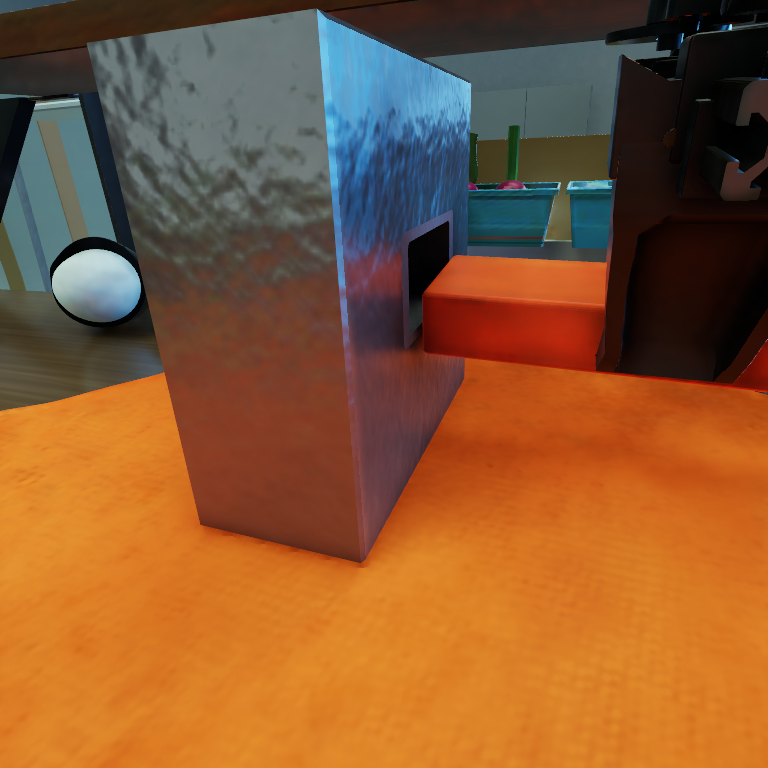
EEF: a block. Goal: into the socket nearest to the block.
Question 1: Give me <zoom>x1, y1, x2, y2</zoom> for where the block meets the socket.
<zoom>350, 120, 680, 450</zoom>
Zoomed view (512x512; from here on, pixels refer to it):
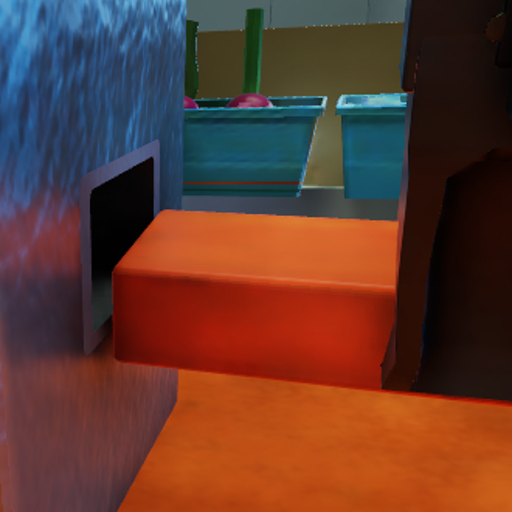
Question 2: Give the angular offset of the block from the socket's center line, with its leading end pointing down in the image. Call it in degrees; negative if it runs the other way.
-1.4
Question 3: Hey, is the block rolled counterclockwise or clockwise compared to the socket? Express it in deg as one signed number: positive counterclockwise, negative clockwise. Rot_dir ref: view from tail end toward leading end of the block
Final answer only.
5.0
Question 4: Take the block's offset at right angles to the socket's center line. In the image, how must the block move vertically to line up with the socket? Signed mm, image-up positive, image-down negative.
+6.4 mm
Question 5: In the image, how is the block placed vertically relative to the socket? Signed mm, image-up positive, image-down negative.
-6.4 mm
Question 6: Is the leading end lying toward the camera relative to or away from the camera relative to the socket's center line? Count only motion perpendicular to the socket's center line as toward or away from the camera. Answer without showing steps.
away
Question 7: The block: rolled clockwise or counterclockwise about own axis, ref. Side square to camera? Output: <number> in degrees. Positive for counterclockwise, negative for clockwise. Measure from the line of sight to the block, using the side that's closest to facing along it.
21.3
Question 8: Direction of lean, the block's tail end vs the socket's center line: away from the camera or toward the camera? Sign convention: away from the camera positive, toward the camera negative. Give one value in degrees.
0.6
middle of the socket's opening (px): (126, 236)
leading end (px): (136, 280)
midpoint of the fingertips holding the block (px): (479, 334)
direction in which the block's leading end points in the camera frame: [-0.94, -0.13, 0.32]
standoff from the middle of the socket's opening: 0.7 mm
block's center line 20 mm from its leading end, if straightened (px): (270, 288)
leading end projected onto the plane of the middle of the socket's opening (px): (132, 280)
